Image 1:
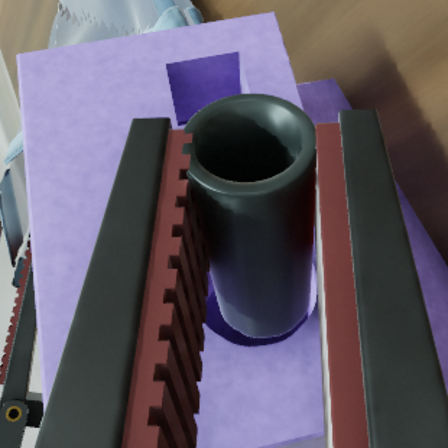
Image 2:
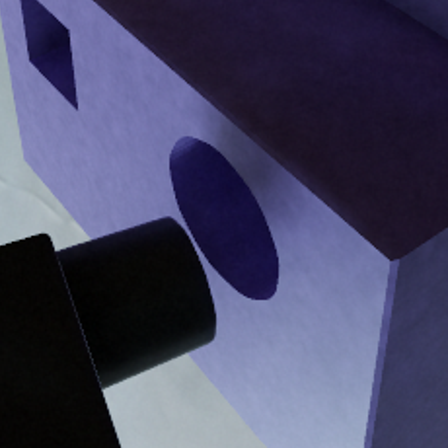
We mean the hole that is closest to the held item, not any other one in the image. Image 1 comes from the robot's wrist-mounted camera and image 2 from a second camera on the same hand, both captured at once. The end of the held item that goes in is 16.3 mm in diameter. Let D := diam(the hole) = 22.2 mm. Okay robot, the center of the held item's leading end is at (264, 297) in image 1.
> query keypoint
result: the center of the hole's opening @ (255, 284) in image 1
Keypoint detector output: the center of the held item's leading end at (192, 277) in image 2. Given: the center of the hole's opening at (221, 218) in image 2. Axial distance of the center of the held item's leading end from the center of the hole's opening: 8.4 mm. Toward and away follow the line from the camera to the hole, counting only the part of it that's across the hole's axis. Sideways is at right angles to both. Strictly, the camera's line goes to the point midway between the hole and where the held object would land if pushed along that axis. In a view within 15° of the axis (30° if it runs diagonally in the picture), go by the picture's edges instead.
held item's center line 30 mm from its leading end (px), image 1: (252, 180)
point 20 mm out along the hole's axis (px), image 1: (254, 240)
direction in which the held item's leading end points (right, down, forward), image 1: [0.04, 0.63, 0.78]
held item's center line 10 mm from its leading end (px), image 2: (111, 307)
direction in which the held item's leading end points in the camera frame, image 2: [0.92, -0.26, 0.28]
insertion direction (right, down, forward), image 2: [0.82, -0.36, 0.44]
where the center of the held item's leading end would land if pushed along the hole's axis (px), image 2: (248, 243)
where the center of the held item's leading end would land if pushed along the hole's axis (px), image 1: (264, 312)
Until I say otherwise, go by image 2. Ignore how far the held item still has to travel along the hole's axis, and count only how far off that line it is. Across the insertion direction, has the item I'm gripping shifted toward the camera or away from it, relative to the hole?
It has shifted toward the camera.
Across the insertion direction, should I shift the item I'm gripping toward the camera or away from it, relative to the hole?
I should shift it away from the camera.
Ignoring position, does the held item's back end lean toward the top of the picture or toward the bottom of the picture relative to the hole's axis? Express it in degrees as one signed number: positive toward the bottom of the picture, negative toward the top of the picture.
-9.5
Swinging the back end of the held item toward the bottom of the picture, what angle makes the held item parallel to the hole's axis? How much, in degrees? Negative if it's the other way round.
9.5
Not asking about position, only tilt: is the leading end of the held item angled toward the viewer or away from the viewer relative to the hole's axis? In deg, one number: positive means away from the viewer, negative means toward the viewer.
-7.8
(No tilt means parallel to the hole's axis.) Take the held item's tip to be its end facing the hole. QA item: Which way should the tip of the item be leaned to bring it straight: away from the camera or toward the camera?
The tip should be leaned 7.8° away from the camera.
